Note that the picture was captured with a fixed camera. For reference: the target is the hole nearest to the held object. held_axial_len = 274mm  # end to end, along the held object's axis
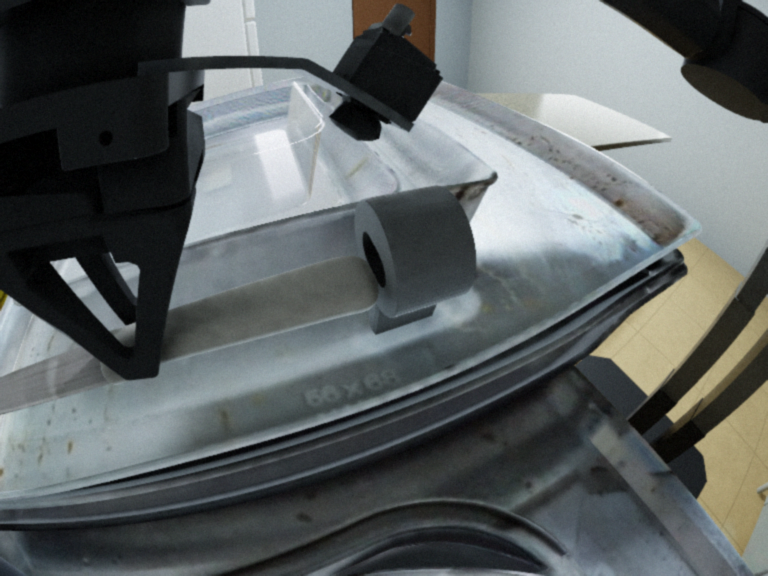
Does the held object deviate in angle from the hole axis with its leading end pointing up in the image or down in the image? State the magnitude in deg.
1° up

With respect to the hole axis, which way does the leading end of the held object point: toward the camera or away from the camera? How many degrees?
0°
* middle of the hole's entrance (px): (373, 259)
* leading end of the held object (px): (373, 277)
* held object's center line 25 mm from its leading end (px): (314, 295)
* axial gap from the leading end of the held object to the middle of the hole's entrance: 2.0 mm
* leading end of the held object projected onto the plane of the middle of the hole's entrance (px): (377, 276)
